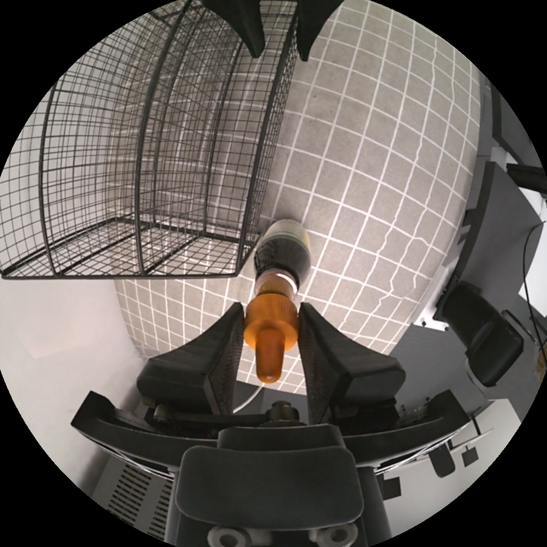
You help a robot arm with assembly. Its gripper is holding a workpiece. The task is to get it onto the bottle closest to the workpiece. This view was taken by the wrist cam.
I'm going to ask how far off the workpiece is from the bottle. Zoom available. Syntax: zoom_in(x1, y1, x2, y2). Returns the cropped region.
zoom_in(200, 250, 360, 410)
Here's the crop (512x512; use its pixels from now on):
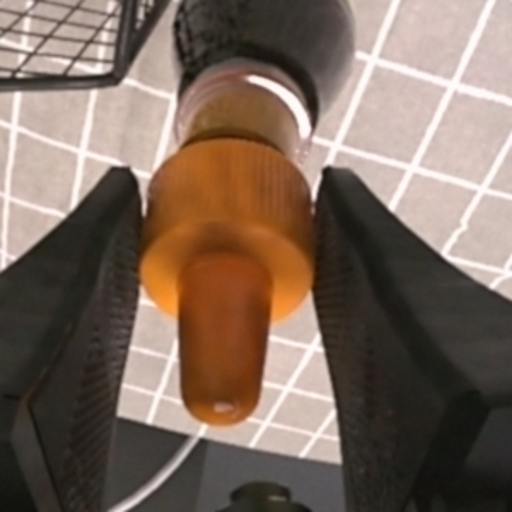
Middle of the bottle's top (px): (231, 180)
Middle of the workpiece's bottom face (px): (229, 204)
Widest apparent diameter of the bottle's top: 125 px
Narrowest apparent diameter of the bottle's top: 99 px
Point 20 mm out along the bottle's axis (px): (217, 245)
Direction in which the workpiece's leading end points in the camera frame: [0.03, -0.51, 0.86]
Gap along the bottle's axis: 8.2 mm
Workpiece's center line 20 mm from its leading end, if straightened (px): (213, 277)
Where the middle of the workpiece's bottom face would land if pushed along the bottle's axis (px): (234, 179)
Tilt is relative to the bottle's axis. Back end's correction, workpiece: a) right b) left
b
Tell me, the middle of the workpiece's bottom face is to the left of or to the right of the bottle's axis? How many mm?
0.5 mm right
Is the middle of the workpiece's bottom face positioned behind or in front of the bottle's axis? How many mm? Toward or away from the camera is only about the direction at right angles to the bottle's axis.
0.2 mm in front
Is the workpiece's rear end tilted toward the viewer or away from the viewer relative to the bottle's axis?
Away
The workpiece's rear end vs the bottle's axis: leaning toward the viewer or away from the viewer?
Away
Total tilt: 7 degrees
